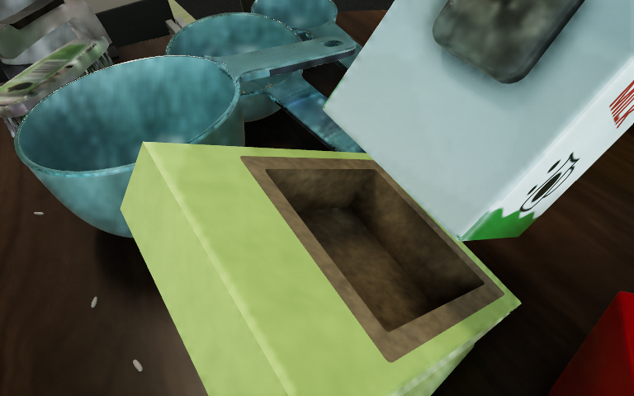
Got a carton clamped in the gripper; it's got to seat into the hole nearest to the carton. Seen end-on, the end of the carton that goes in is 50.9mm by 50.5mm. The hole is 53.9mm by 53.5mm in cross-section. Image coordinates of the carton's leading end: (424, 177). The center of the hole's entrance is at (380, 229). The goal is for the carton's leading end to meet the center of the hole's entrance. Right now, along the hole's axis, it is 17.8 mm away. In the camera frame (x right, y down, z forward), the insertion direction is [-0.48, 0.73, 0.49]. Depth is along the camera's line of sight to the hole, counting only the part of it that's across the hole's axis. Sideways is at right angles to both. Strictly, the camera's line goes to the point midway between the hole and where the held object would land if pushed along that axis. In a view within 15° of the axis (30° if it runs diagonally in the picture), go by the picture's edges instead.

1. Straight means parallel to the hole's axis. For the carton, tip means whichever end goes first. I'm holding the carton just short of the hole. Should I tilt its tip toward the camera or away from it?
Away from the camera.
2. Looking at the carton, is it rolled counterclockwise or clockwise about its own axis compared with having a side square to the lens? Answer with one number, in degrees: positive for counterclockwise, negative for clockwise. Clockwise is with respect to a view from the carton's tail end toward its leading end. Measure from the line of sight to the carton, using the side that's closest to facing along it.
-22
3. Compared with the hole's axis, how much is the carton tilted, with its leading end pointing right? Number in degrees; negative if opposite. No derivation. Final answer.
-1
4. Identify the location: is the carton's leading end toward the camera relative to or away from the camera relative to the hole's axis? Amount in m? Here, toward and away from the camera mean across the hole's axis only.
away, 0.008 m
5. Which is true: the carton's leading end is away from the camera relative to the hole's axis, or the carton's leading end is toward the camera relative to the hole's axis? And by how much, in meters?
away, 0.008 m
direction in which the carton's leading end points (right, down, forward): [-0.54, 0.75, 0.38]
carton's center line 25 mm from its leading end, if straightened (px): (483, 103)
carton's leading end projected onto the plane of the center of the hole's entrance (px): (389, 221)
